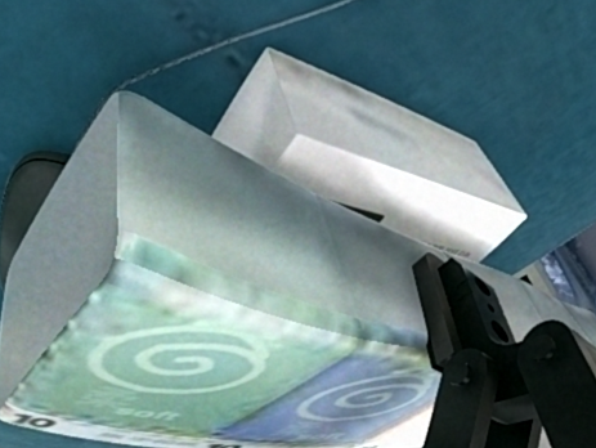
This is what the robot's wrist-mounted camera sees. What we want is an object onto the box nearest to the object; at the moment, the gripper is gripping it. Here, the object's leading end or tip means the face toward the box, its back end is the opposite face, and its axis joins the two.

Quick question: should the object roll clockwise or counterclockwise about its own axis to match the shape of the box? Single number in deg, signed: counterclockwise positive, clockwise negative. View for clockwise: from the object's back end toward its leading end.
9
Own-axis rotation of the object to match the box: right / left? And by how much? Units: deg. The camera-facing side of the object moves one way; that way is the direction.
Left, 9°
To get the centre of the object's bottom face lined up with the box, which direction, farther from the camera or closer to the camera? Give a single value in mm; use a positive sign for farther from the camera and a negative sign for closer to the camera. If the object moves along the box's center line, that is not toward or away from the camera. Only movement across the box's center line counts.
-13
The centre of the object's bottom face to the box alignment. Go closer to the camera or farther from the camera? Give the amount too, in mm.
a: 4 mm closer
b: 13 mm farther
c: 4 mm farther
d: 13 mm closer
d
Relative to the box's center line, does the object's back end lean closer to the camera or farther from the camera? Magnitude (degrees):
0°
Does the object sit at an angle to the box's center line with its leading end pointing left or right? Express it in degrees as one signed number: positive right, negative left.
0
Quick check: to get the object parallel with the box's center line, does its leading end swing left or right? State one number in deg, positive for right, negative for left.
0
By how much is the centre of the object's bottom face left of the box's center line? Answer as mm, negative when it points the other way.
4
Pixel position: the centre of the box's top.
(391, 236)
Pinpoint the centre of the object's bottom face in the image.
(411, 309)
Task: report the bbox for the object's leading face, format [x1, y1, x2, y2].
[6, 76, 590, 372]
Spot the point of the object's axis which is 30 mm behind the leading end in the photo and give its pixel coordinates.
(439, 376)
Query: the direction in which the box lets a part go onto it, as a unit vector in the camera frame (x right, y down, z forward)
[-0.27, -0.66, 0.70]
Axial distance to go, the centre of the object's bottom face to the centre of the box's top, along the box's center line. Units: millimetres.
27 mm
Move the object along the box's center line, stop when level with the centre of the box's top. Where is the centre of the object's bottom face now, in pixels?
(388, 256)
